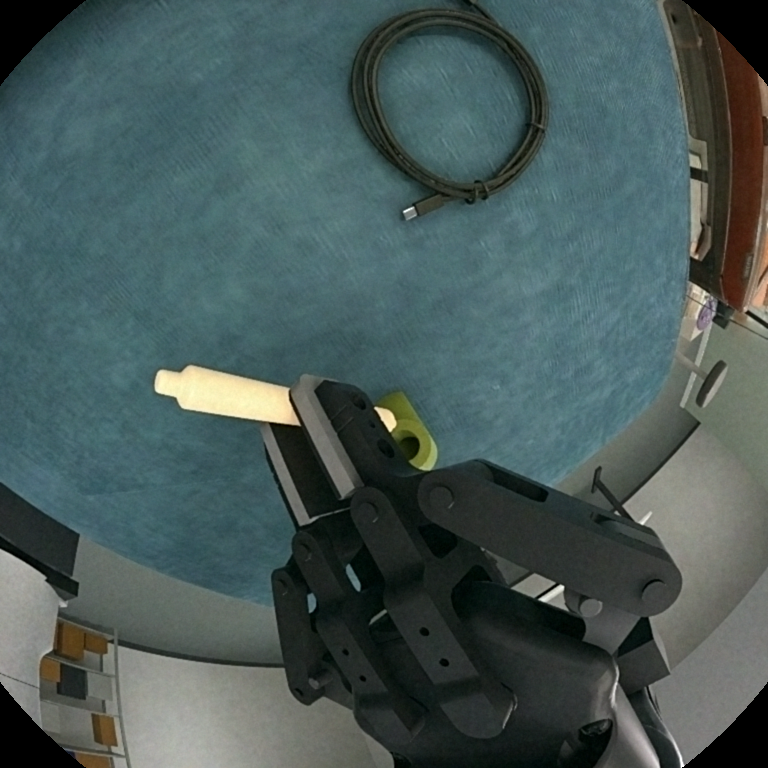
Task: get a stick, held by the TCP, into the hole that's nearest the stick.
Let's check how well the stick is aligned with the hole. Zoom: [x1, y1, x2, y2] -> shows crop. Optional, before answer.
[330, 380, 450, 500]
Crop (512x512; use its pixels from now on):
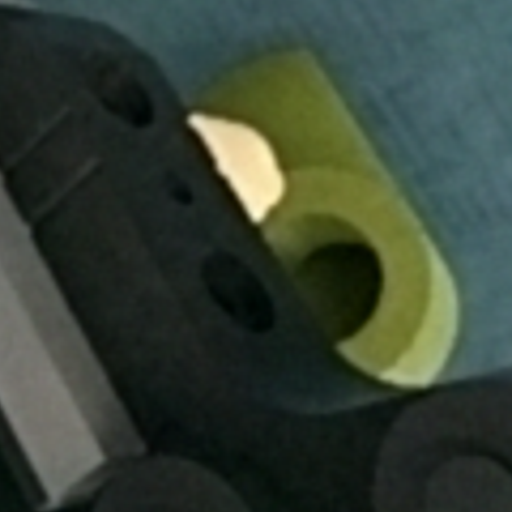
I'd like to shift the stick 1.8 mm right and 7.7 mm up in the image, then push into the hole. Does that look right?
Not yet. That move goes the wrong way. Tilt the stick's rear end 22.6 degrees right and 4.1 degrees up in the image, pivoting on its leading end. Move the stick 1.8 mm right and 7.7 mm down in the image. Then push it straight in.
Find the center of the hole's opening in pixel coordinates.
(315, 280)
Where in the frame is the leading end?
(268, 185)
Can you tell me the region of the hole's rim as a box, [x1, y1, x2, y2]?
[247, 212, 383, 349]
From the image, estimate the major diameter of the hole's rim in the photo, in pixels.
138
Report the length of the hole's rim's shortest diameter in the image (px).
133
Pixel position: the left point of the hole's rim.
(247, 282)
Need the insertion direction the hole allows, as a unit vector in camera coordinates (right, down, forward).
[0.23, 0.30, 0.93]
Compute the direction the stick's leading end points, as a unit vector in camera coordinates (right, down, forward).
[0.58, 0.18, 0.79]
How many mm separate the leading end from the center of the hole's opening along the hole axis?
Unclear when looking along the axis: about 6 to 23 mm. A look from the side would settle it.
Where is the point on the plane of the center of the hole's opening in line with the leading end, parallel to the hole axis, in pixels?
(298, 213)
